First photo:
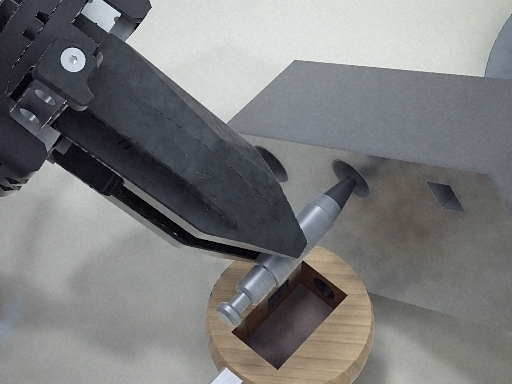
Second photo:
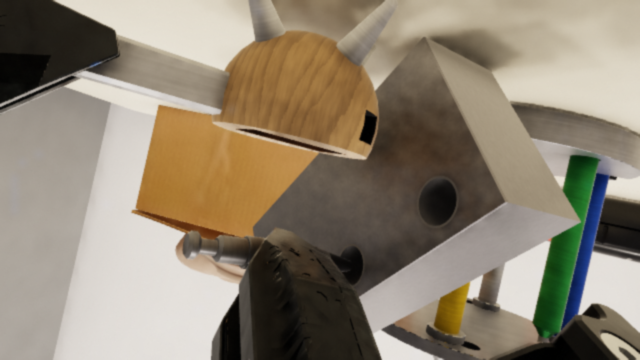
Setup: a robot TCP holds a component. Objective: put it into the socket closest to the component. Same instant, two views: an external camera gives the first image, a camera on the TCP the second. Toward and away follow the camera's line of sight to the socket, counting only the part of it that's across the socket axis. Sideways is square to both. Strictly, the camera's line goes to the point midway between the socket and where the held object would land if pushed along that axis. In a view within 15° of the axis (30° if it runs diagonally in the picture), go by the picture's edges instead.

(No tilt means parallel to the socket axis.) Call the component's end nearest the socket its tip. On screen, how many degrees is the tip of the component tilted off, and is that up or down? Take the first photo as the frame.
2.5°, up
